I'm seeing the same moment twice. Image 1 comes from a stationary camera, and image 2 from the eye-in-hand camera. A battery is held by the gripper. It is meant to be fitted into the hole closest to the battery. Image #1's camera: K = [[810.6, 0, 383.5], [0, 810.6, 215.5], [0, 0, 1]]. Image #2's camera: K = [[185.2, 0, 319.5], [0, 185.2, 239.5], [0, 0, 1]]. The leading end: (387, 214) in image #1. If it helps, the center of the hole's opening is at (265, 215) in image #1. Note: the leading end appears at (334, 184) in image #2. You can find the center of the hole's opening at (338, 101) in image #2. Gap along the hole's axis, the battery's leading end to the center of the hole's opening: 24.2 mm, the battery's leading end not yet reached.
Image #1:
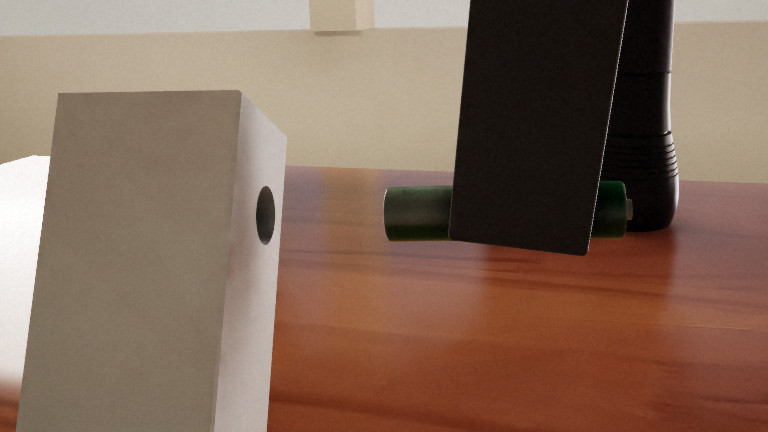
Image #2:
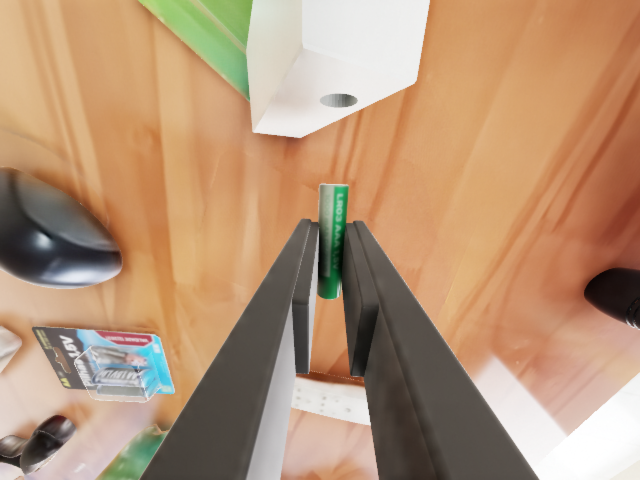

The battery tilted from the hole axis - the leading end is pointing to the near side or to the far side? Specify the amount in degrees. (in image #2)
far side, 2°
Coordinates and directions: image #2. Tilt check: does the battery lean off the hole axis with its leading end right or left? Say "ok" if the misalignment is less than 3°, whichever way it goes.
ok
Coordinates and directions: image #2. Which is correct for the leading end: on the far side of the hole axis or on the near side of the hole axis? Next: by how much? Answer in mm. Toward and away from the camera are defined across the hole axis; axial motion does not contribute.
0 mm
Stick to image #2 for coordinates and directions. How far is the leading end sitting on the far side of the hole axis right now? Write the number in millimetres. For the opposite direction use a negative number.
0
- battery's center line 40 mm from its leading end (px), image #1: (605, 209)
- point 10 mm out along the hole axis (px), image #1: (315, 216)
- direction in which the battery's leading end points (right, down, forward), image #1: [-0.98, 0.02, 0.18]
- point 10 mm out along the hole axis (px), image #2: (336, 138)
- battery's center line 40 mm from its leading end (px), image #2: (329, 286)
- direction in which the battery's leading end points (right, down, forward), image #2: [0.03, -0.95, -0.30]
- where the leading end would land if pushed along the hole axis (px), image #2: (338, 100)
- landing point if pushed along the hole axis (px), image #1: (265, 213)
